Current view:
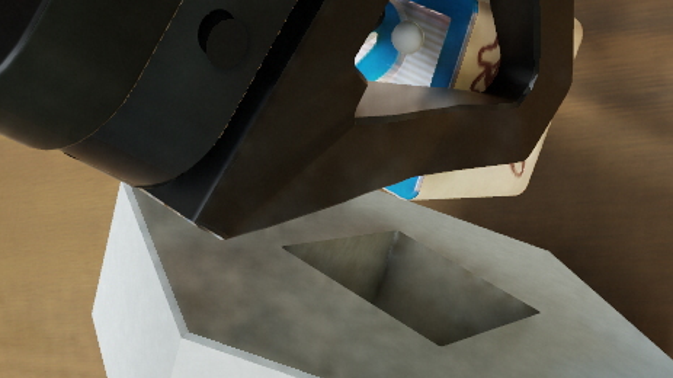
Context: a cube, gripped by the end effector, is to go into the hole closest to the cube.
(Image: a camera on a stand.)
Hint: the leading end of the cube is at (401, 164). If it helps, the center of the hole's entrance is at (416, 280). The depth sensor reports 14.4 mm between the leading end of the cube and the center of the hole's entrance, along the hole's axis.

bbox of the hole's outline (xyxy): [279, 230, 541, 347]
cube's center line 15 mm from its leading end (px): (430, 74)
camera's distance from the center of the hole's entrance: 14.9 cm
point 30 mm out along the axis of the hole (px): (481, 100)
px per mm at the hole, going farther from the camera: 2.2
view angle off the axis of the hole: 69°
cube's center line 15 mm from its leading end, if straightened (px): (431, 75)
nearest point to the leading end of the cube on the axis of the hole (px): (446, 197)
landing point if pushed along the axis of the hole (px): (374, 245)
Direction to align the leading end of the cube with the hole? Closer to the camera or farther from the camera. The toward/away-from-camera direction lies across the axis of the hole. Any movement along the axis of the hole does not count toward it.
closer
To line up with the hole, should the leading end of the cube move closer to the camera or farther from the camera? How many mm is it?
9.5 mm closer
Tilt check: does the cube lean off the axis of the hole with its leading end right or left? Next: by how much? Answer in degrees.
1° right
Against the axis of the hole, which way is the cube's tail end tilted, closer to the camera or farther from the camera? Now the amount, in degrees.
0°
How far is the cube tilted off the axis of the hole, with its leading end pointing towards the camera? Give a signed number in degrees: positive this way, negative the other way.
0
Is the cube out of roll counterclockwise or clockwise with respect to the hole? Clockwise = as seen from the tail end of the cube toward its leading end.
clockwise
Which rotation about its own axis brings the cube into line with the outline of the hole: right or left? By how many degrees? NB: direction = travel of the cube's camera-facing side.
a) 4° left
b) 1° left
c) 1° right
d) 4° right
d
